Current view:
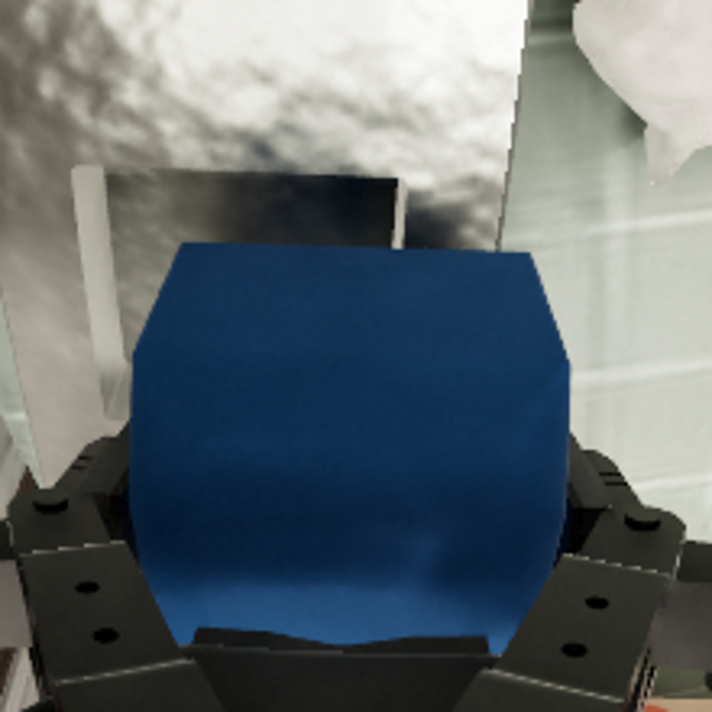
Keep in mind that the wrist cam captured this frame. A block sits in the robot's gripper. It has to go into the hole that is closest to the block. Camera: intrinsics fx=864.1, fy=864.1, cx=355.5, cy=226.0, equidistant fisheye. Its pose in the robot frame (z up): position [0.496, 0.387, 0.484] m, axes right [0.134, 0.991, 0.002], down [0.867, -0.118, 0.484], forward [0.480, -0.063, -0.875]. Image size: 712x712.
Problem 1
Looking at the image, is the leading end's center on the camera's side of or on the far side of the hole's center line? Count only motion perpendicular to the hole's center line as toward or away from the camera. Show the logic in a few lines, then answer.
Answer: Leading end at (352, 393), hole at (238, 313)
Gap along the axis ≈ 19.4 mm
Pushed straight in, it lands at (352, 334)
Its miss has a component of 9.9 px away from the camera
Scale that way ≈ 3.85 px/mm
Offset = 9.9 / 3.85 = 2.6 mm
Answer: far side
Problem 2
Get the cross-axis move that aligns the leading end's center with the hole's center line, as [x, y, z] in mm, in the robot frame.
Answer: [-8.5, -22.9, 0.0]
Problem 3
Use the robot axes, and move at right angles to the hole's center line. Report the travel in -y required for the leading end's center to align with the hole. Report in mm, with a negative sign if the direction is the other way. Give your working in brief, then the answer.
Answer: Move right ≈ -24.3 mm, along [0.25, 0.97, 0.00]
Move away from the camera ≈ -2.6 mm, along [0.97, -0.25, 0.00]
y: -24.3 × 0.97 + -2.6 × -0.25 = -22.9 mm
Answer: +22.9
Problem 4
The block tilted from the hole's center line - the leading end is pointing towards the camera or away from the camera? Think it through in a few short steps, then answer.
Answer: If it were straight, the block would be seen about 40° from end-on
It's seen about 36° from end-on
Its tail end leans 40 - 36 = 4° towards the camera, so its leading end points away from the camera
Answer: away
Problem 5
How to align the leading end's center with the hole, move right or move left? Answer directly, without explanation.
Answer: left
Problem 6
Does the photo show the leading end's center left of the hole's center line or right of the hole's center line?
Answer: right
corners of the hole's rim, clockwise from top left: (70, 165), (407, 178), (384, 435), (105, 420)
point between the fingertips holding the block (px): (349, 473)
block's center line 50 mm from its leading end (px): (344, 587)
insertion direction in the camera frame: [0.00, -0.48, 0.87]
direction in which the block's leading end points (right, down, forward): [0.02, -0.42, 0.91]
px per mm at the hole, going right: 4.7
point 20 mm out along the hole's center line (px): (227, 372)
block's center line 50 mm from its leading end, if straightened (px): (351, 602)
